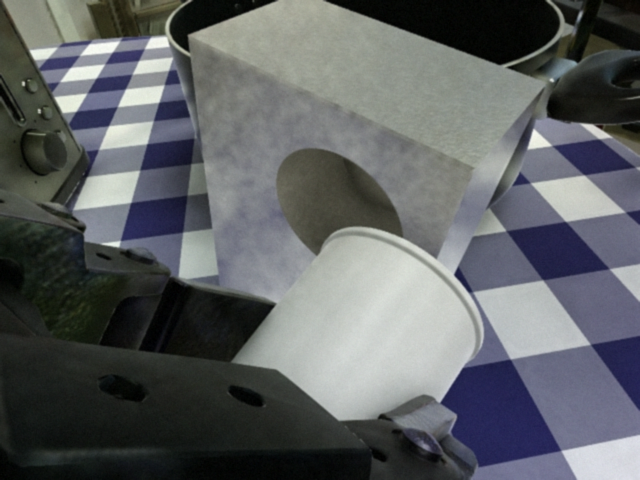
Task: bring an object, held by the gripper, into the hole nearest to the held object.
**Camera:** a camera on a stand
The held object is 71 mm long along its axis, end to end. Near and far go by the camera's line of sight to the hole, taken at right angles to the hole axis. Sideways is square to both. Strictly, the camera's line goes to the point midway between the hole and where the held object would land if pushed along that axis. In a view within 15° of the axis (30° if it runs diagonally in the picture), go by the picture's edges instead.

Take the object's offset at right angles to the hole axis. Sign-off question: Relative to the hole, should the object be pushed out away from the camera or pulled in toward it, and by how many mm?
Out away from the camera, 17.1 mm

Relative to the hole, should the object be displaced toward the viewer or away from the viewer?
Away from the viewer

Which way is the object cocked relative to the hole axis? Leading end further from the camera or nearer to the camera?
Nearer

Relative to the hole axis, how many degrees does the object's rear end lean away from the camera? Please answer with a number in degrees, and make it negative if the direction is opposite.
4

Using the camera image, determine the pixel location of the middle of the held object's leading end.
(396, 296)

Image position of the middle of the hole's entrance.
(334, 216)

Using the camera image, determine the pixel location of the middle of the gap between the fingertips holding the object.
(338, 389)

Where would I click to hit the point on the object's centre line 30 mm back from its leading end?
(326, 388)

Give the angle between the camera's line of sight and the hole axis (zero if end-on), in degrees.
51°

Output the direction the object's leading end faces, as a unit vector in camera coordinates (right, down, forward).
[0.60, -0.60, 0.52]

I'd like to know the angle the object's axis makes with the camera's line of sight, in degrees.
58°

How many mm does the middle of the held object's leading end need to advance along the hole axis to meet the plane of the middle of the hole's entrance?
19.7 mm

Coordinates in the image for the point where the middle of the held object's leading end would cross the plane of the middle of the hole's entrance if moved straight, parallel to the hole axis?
(430, 252)

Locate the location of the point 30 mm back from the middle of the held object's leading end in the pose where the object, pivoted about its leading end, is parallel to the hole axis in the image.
(327, 384)
